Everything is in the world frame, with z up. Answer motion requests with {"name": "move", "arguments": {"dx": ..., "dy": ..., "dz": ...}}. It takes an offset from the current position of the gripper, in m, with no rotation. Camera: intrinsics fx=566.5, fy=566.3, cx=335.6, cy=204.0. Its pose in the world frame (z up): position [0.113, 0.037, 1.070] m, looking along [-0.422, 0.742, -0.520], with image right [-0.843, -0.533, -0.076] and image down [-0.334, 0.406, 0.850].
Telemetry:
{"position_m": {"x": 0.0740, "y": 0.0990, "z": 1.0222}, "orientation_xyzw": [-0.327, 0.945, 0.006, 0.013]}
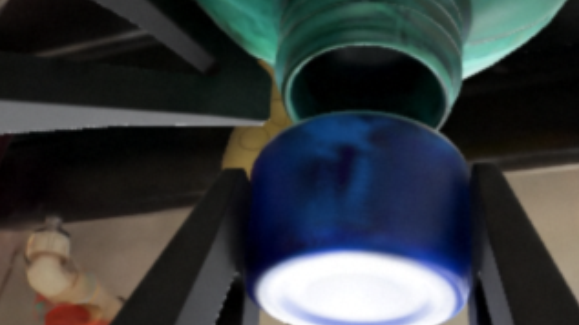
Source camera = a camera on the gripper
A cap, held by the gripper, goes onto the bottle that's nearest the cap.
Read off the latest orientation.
[-0.327, 0.945, 0.006, 0.013]
